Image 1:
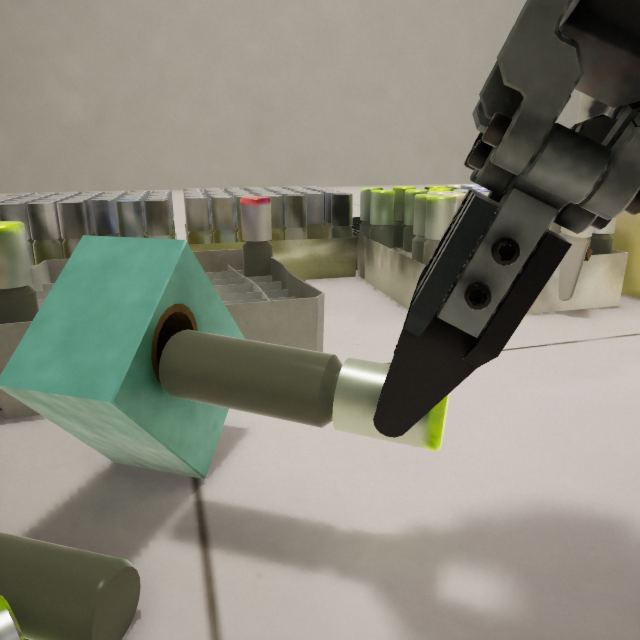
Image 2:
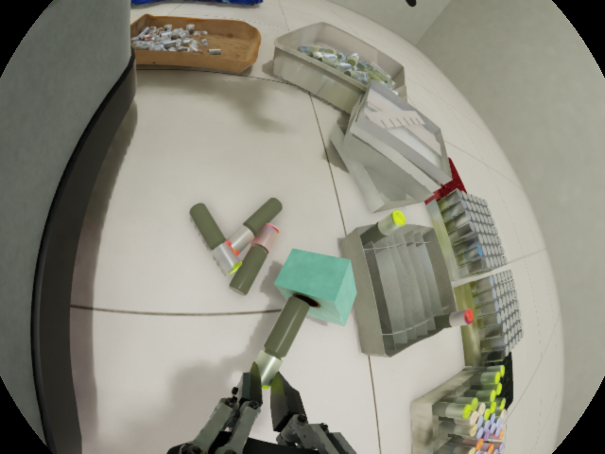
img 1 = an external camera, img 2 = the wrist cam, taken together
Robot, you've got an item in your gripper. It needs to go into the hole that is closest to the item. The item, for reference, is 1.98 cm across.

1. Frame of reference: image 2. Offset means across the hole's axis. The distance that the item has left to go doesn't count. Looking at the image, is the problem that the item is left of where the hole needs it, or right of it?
It's left of it.
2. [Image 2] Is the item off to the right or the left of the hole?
It's off to the left.
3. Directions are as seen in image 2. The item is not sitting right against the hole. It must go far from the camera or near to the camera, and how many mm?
Near to the camera, by 2 mm.
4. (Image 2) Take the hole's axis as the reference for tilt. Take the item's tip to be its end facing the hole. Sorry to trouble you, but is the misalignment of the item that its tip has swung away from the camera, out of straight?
No
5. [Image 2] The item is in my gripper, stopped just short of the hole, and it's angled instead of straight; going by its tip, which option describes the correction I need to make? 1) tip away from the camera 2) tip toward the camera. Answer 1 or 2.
1
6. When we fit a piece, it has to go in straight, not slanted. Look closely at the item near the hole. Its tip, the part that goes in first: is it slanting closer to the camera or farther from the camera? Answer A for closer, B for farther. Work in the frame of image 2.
A
